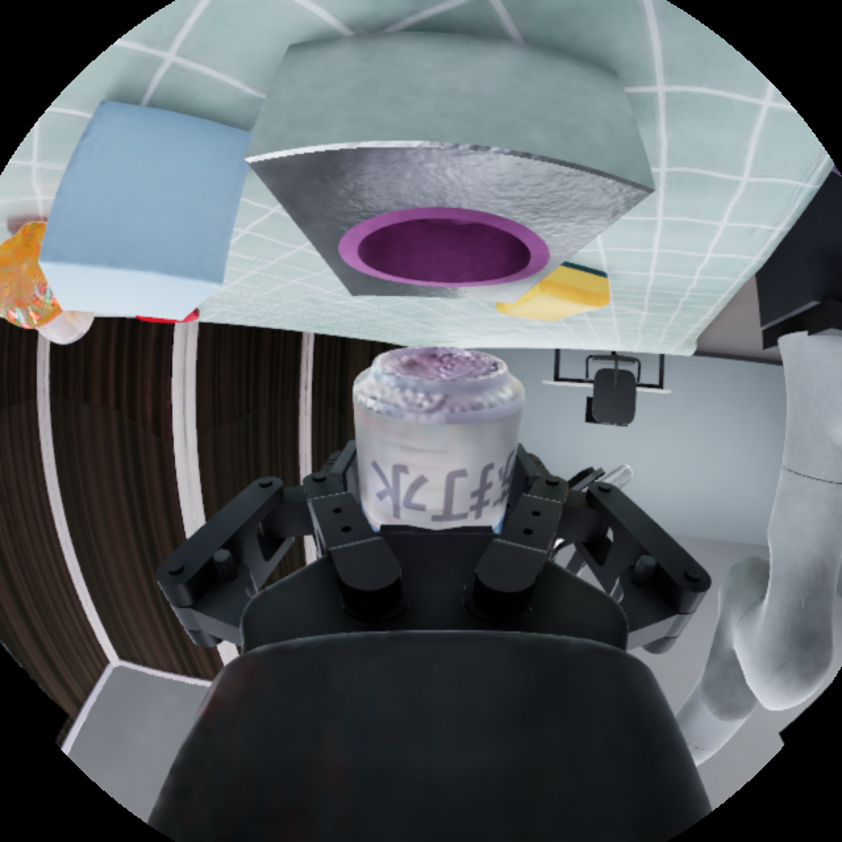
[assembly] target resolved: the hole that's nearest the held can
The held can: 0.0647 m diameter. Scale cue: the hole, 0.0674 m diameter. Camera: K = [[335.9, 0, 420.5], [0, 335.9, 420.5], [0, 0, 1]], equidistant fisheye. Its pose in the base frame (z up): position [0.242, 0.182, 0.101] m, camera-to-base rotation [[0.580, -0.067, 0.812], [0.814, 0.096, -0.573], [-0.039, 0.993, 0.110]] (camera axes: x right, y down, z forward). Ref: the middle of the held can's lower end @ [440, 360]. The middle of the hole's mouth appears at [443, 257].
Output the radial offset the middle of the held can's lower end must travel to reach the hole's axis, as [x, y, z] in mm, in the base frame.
[3.1, -2.0, 0.0]
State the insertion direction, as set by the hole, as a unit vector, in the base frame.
[0.00, 0.00, -1.00]
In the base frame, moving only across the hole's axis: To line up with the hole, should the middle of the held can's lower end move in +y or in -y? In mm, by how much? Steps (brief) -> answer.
Move right ≈ 0.0 mm, along [0.53, 0.85, 0.00]
Move away from the camera ≈ 3.7 mm, along [0.85, -0.53, 0.00]
y: 0.0 × 0.85 + 3.7 × -0.53 = -2.0 mm
Answer: -y, 2.0 mm
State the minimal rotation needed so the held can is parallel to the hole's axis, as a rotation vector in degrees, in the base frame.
[-10, -16, 0]
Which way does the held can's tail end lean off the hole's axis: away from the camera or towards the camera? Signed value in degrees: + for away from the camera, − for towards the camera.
+19
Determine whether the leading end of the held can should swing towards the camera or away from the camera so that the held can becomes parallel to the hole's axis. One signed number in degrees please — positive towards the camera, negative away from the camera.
-19
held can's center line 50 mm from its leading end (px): [435, 474]
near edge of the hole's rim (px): [445, 218]
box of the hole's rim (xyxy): [357, 218, 530, 282]
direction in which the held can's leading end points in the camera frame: [0.02, -0.91, -0.42]
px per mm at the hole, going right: 2.6
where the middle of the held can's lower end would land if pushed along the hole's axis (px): [444, 254]
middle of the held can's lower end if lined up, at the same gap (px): [440, 360]
